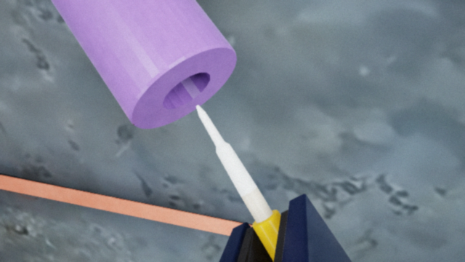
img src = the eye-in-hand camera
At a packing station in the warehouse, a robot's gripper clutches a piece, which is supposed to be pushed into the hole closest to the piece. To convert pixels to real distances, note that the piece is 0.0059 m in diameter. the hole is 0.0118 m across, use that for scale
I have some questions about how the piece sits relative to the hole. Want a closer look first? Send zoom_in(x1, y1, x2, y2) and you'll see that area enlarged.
zoom_in(80, 30, 310, 260)
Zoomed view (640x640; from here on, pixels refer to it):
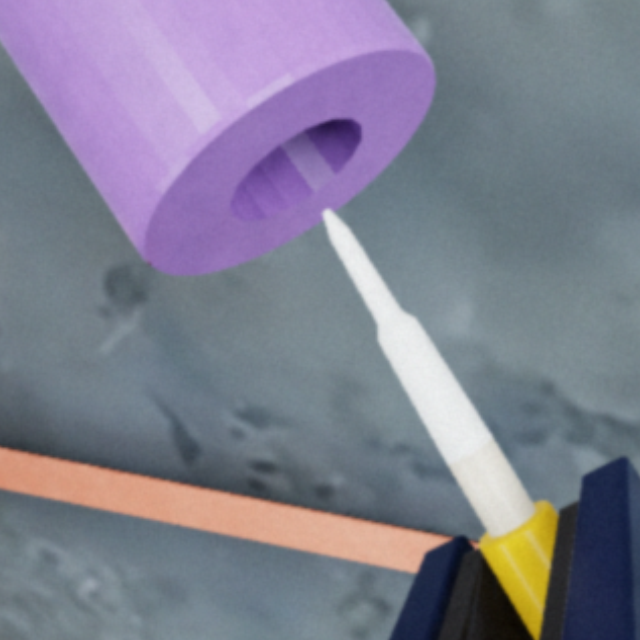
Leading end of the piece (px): (325, 210)
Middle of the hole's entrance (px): (297, 171)
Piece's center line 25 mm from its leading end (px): (505, 510)
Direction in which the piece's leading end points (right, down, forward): [-0.52, -0.86, 0.03]
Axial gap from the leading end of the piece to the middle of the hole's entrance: 5.0 mm
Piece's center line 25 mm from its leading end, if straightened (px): (534, 501)
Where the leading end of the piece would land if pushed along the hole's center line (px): (288, 158)
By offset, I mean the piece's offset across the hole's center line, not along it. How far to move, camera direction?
3.1 mm away from the camera.
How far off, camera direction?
3.1 mm too close to the camera.
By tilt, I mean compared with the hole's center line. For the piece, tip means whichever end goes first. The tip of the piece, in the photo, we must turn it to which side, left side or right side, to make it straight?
left
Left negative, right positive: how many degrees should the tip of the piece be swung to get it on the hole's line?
-4.6°
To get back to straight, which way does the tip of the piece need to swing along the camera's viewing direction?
Away from the camera
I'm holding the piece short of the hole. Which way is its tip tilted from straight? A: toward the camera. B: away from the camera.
A
